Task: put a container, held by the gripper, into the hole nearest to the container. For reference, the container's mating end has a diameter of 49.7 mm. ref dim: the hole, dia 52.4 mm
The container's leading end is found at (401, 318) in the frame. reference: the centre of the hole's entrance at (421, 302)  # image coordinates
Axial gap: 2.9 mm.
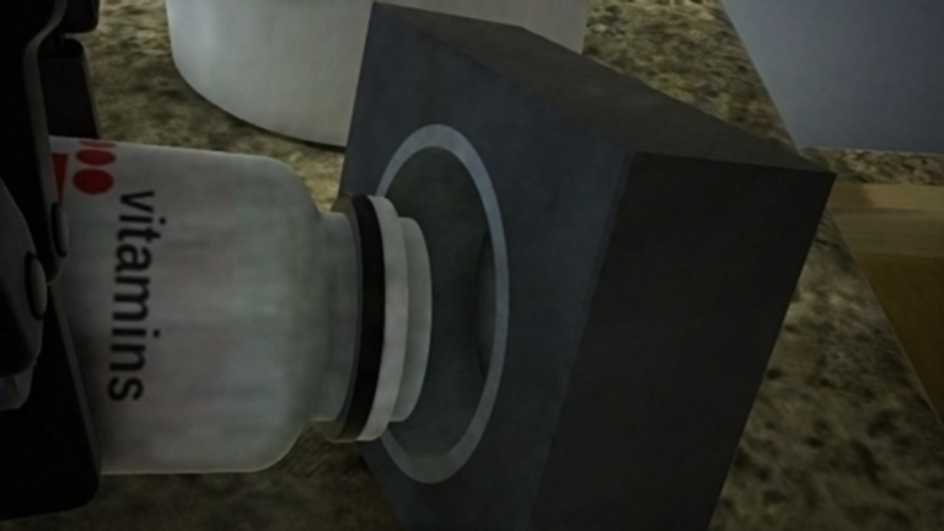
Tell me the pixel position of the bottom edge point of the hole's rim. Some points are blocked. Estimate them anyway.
(418, 459)
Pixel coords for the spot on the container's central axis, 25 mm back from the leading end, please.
(250, 312)
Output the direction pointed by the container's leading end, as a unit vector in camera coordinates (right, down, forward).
[0.94, 0.06, 0.33]
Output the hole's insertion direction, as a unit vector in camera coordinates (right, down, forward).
[0.89, 0.04, 0.46]
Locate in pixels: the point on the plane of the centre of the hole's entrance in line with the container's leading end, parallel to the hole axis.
(417, 319)
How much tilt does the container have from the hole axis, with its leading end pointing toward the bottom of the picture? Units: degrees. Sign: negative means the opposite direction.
1.5
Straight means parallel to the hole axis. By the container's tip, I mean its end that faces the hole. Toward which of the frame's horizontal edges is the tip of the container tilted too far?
Toward the bottom edge
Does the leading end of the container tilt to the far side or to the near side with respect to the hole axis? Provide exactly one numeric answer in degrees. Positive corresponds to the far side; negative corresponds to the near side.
-8.0
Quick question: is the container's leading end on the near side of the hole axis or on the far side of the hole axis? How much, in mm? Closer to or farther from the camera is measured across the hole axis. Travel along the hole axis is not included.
1.5 mm to the far side
